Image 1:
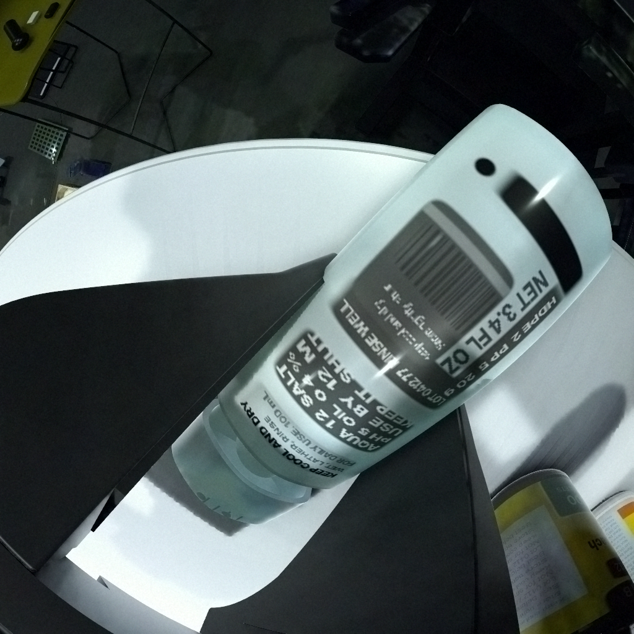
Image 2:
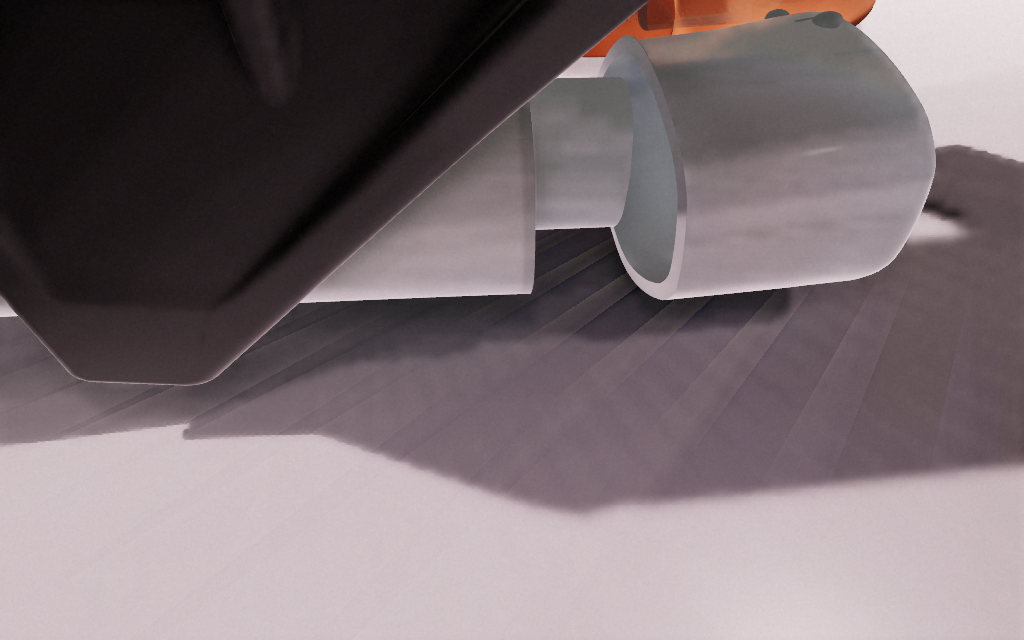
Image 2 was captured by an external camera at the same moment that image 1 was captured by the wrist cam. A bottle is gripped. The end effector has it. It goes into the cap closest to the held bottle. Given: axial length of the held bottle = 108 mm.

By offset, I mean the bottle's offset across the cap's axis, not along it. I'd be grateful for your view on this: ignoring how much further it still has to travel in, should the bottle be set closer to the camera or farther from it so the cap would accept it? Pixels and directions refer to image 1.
farther

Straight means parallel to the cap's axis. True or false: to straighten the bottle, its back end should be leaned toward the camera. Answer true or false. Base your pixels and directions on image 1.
false

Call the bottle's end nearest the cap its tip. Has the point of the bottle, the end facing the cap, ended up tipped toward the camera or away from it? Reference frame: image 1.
Away from it

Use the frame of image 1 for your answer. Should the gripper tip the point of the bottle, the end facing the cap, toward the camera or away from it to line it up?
Toward the camera
